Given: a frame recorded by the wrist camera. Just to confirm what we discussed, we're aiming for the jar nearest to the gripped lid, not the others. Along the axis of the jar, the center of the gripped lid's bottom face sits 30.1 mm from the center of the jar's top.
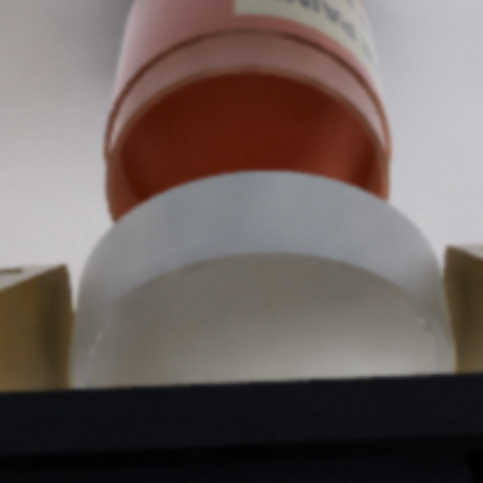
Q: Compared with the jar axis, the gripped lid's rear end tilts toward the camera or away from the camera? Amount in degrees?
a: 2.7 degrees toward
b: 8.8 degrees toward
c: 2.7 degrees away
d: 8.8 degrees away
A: d
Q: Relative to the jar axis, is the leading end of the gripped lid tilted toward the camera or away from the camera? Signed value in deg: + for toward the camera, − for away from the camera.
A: 8.8
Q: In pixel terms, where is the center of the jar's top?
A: [249, 190]
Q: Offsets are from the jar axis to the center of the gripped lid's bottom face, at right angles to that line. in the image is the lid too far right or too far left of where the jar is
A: too far right
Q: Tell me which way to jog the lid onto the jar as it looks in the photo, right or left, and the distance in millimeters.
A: Left, 2 millimeters
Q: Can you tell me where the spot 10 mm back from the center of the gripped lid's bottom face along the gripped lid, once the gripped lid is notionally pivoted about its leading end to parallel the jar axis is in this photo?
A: [263, 349]
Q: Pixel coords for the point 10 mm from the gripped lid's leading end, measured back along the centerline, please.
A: [264, 357]
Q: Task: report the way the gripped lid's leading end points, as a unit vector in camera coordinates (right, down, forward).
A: [-0.07, -0.63, 0.77]
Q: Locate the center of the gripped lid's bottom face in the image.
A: [262, 304]
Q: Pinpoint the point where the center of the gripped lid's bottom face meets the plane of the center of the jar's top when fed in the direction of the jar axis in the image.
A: [261, 192]
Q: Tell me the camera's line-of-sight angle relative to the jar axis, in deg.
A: 33.8
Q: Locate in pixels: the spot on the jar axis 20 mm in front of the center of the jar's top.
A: [248, 261]
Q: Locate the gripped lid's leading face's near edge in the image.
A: [263, 168]
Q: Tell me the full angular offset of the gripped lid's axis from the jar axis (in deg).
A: 8.8
